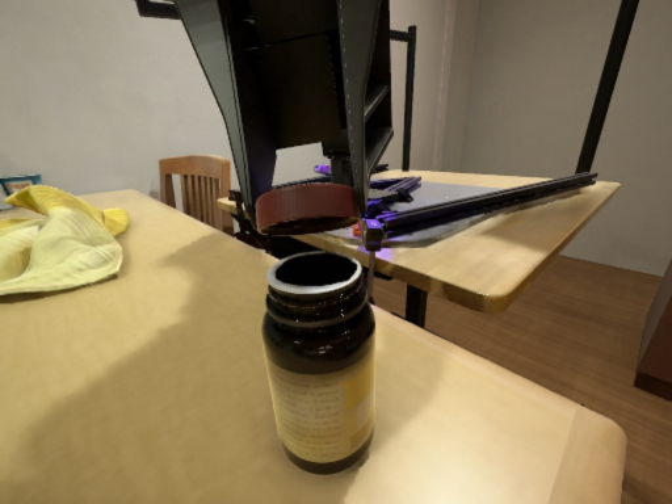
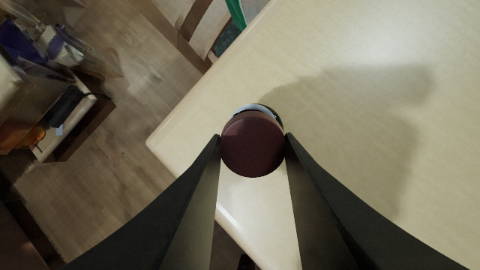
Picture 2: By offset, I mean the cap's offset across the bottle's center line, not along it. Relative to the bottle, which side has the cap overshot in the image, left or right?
Right
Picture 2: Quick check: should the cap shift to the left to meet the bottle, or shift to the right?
It should shift to the left.
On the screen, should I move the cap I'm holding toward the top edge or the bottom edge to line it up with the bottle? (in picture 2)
top
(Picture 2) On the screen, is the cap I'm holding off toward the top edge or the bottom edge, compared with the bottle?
bottom
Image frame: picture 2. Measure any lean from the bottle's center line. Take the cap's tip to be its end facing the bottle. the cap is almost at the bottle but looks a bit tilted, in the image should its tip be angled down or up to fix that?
its tip should be angled down.
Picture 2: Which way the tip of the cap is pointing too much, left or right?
It points too much to the left.
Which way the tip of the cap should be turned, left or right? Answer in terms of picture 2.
It should be turned to the right.
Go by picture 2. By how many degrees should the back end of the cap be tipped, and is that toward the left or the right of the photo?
6°, toward the left.
